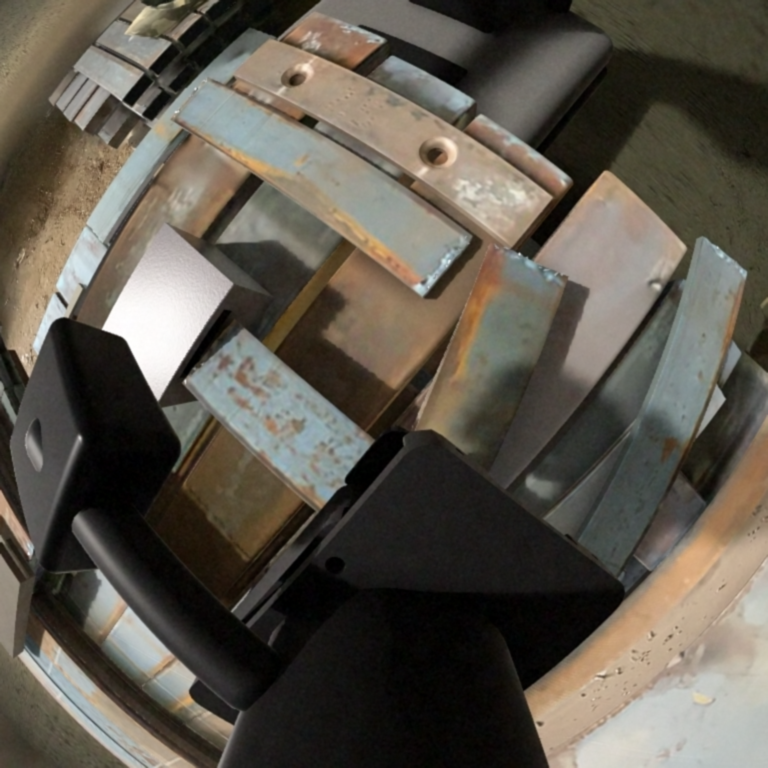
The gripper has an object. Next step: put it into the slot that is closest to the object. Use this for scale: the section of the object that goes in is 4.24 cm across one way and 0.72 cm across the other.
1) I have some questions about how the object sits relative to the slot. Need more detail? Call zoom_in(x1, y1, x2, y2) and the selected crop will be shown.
zoom_in(140, 270, 380, 510)
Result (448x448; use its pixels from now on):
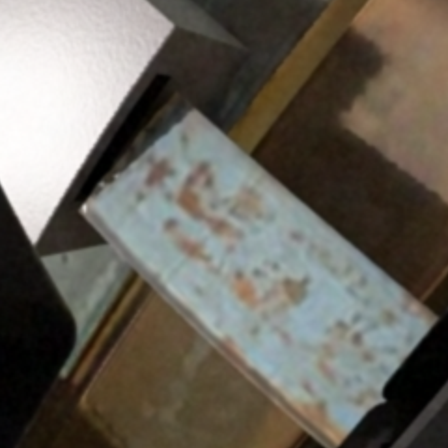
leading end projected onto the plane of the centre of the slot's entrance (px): [122, 145]
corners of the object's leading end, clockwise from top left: [173, 88], [182, 96], [88, 213], [76, 208]
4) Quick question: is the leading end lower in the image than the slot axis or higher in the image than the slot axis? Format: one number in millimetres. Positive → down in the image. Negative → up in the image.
0.7
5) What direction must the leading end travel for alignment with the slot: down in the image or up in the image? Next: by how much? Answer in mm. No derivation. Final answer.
0.7 mm up
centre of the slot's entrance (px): [120, 139]
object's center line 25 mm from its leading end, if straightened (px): [189, 210]
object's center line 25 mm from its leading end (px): [187, 208]
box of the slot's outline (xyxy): [73, 74, 171, 202]
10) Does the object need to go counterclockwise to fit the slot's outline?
Yes
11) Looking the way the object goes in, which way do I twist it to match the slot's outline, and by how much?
Counterclockwise, 14°
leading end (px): [128, 151]
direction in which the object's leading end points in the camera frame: [-0.77, -0.63, 0.12]
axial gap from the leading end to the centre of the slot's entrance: 2.7 mm
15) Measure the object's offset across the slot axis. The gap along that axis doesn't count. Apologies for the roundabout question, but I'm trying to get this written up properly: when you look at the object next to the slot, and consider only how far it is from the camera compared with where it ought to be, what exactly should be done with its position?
Move it closer to the camera
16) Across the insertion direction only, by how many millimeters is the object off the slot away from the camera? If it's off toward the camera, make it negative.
+4.0 mm
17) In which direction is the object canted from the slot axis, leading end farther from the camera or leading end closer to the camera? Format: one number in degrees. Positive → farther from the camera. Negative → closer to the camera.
4
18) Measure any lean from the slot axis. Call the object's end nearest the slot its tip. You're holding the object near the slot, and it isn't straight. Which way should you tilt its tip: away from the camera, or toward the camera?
toward
